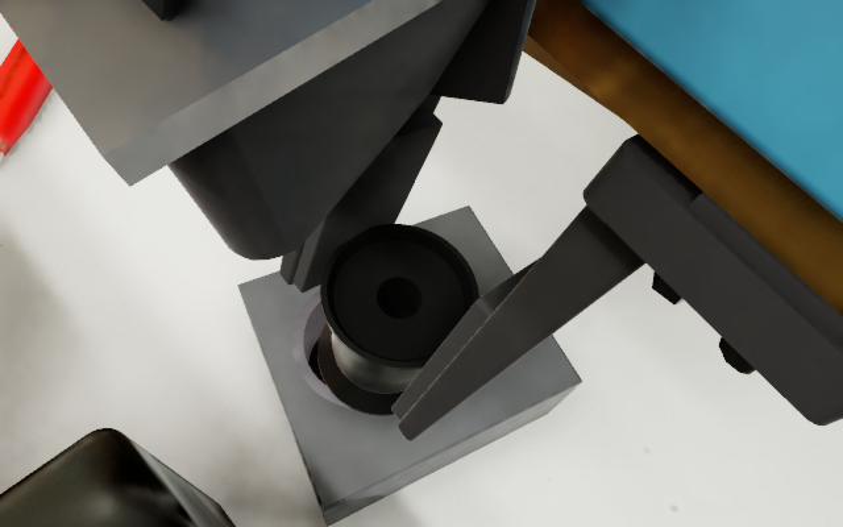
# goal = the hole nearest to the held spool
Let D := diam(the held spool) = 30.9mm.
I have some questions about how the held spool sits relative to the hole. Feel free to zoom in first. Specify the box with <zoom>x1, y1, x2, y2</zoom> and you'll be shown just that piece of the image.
<zoom>240, 207, 560, 527</zoom>
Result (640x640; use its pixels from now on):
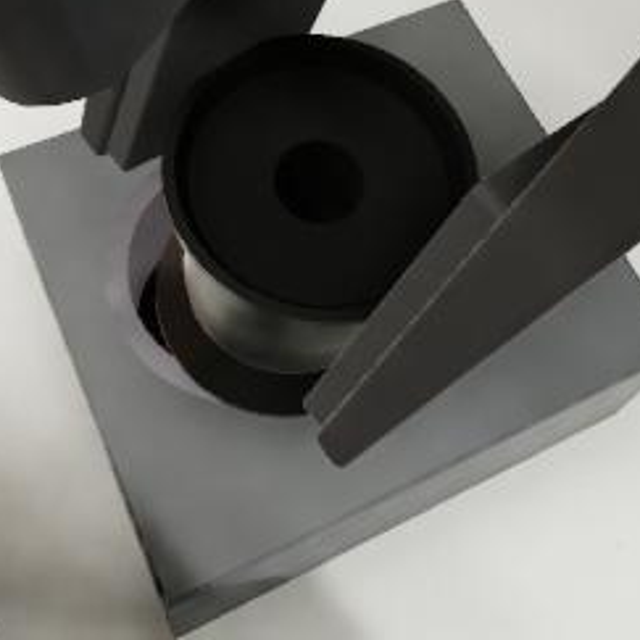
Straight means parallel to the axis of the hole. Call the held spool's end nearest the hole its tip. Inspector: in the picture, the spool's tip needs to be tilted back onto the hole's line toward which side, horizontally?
Right
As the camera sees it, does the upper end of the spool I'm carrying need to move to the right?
No
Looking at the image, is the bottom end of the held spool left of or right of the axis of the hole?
Right
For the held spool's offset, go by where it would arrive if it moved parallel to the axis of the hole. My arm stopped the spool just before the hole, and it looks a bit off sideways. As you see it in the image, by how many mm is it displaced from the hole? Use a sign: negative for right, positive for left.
-4.4 mm
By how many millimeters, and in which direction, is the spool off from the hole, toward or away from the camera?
5.6 mm toward the camera
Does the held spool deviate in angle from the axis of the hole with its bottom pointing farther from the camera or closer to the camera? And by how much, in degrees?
Farther, 1°
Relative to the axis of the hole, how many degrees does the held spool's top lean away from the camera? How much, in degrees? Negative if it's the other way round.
-1
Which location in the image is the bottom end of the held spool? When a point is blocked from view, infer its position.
(283, 291)
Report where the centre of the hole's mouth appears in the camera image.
(251, 261)
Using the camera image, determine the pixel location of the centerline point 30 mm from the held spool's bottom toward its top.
(318, 185)
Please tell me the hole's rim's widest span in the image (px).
246 px
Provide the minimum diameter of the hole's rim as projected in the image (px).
226 px
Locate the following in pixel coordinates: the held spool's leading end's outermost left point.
(157, 276)
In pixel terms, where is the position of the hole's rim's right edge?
(373, 272)
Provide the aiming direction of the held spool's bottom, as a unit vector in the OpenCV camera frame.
[-0.18, 0.49, 0.85]
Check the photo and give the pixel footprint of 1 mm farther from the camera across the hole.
7.2
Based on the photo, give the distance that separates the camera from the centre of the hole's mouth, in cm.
14.4 cm
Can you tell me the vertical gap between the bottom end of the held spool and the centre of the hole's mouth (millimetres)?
4.8 mm
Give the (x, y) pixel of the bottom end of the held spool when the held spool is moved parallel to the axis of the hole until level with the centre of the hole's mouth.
(281, 305)
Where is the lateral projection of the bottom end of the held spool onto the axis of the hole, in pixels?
(252, 246)
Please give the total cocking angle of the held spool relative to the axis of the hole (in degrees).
4°
